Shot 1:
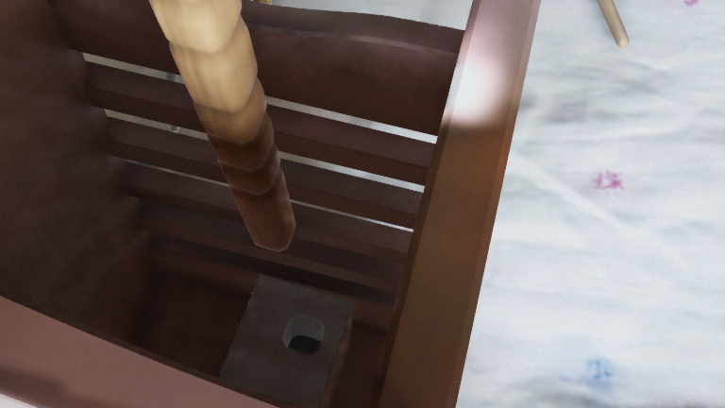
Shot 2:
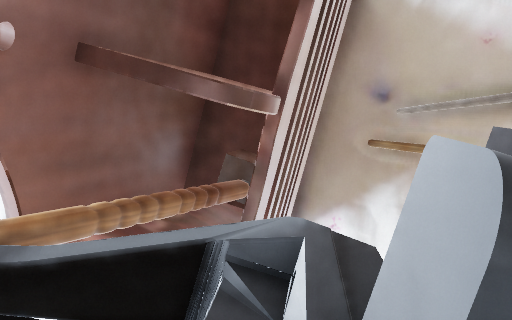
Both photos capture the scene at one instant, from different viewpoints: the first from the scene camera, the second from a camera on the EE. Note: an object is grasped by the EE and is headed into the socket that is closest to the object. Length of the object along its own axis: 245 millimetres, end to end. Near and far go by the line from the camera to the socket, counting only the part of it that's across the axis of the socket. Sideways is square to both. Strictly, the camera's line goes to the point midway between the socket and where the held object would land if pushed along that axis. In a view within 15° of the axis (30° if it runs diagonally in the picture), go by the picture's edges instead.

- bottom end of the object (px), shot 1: x=273, y=231
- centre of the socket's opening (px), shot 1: x=303, y=333
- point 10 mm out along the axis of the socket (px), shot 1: x=302, y=316
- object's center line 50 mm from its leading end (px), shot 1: x=232, y=105
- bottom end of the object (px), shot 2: x=241, y=188
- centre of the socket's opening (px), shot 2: x=244, y=188
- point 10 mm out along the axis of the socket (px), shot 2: x=239, y=191
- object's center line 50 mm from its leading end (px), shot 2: x=181, y=201
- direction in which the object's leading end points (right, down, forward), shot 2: [0.38, -0.03, 0.93]
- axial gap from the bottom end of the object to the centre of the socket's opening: 33 mm
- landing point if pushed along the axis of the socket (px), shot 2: x=259, y=179
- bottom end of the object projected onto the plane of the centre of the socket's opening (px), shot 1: x=280, y=300
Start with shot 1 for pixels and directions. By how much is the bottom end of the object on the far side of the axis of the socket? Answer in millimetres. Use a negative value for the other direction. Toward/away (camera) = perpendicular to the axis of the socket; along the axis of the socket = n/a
8
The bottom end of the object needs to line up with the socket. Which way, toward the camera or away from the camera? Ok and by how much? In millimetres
toward, 8 mm
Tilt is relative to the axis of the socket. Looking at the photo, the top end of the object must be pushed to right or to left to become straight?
right
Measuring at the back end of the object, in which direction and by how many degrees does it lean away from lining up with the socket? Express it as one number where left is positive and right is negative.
+4°
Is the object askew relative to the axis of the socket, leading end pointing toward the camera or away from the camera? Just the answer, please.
away
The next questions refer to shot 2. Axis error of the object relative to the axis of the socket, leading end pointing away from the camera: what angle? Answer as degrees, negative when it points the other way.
-6
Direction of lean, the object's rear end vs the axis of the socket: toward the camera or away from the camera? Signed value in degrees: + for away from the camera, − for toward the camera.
6
